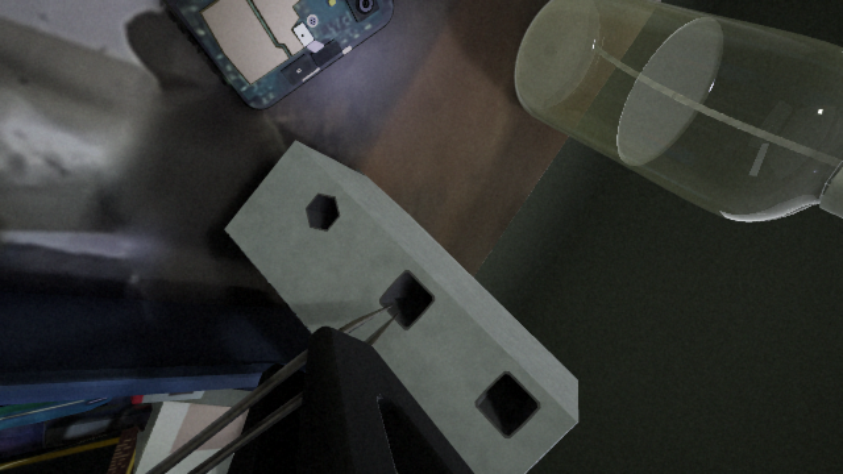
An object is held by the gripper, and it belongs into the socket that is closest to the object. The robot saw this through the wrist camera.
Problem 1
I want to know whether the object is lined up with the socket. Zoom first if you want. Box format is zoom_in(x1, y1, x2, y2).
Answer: zoom_in(310, 240, 450, 380)
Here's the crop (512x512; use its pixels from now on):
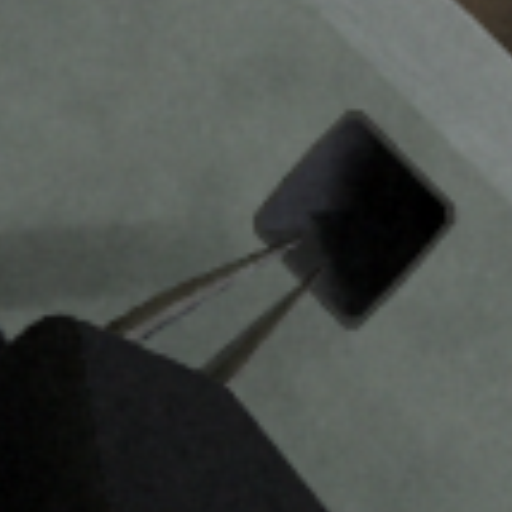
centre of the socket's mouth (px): (352, 218)
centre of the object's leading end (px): (312, 252)
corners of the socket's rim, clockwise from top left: (352, 112), (454, 215), (352, 326), (254, 221)
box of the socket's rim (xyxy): [254, 112, 454, 326]
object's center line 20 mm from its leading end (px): (241, 305)
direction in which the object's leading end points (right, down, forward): [0.20, -0.03, 0.98]
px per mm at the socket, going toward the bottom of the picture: 11.5
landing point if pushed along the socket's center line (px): (354, 246)

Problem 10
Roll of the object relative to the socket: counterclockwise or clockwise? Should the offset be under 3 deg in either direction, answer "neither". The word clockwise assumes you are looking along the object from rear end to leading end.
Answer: clockwise

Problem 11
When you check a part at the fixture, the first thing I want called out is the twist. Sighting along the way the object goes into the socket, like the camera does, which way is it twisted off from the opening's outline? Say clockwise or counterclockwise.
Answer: clockwise

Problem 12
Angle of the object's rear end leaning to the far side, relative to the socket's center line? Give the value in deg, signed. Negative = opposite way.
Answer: -6

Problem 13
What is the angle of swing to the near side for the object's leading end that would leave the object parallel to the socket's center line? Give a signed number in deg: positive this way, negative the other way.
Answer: 6

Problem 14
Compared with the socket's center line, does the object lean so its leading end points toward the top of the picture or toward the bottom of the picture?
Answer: up

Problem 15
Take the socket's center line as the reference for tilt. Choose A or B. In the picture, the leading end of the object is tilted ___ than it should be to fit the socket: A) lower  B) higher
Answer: B
